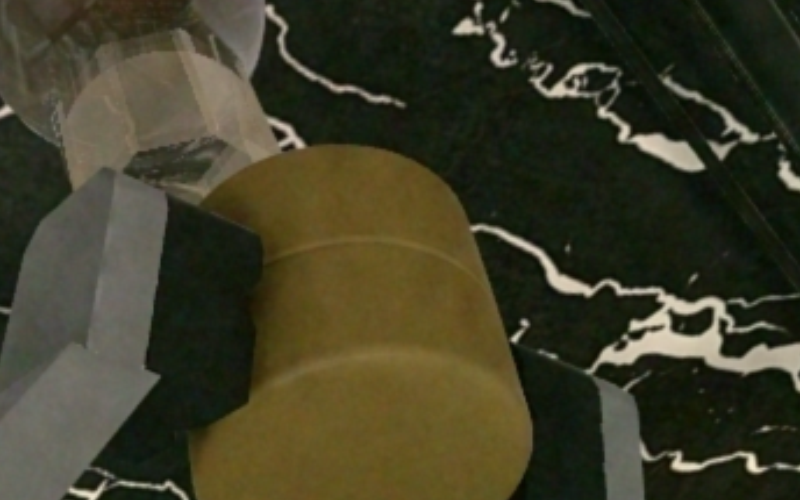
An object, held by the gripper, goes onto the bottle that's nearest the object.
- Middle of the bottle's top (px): [188, 221]
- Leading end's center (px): [320, 257]
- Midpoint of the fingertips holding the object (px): [343, 294]
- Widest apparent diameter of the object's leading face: 301 px
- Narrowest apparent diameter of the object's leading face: 215 px

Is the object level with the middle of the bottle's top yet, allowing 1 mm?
No
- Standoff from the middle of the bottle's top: 14 mm
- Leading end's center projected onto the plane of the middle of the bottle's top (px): [288, 184]

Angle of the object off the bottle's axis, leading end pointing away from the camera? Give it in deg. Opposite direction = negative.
-7

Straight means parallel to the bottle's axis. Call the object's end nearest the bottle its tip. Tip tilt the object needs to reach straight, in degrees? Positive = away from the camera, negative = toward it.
+7°

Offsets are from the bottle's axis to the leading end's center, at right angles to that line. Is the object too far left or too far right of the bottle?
right

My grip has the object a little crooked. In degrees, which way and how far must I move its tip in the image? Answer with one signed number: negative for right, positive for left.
8°

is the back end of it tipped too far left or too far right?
left
